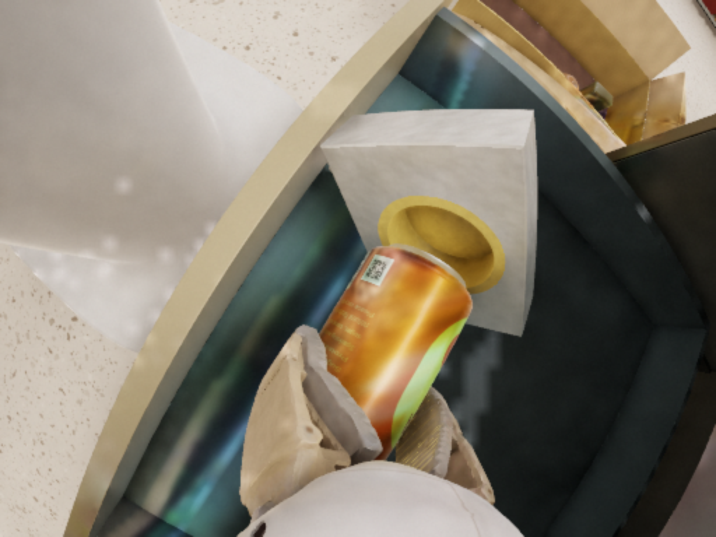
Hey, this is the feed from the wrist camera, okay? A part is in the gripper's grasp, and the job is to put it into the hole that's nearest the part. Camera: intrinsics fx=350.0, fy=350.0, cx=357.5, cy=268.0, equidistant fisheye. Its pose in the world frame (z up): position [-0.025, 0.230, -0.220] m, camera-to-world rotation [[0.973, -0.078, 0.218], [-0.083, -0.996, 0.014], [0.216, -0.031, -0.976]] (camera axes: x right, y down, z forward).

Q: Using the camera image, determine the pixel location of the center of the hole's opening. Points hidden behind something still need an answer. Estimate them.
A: (438, 250)

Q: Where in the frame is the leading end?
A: (427, 267)

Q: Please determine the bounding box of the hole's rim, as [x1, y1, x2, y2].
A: [387, 205, 494, 287]

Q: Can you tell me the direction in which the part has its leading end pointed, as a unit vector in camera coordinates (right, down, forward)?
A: [0.51, -0.84, 0.19]

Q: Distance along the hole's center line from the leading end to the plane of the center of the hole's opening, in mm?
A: 14.5 mm

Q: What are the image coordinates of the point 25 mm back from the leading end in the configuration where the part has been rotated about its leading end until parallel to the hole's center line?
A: (409, 302)

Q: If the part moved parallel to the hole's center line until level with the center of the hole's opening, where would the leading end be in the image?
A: (436, 249)

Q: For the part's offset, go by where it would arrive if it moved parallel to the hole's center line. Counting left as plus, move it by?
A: -1.6 mm

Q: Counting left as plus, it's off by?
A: 1.6 mm

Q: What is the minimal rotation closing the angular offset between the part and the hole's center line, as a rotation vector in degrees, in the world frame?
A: [-14, 10, -5]

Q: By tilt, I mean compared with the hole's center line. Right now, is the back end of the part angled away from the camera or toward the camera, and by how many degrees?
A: Away from the camera, 18.2 degrees

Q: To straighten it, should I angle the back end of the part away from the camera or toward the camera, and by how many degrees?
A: Toward the camera, 18.2 degrees

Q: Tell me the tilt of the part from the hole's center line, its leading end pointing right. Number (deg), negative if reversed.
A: 1.4

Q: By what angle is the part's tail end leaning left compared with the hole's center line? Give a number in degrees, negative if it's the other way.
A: 1.4
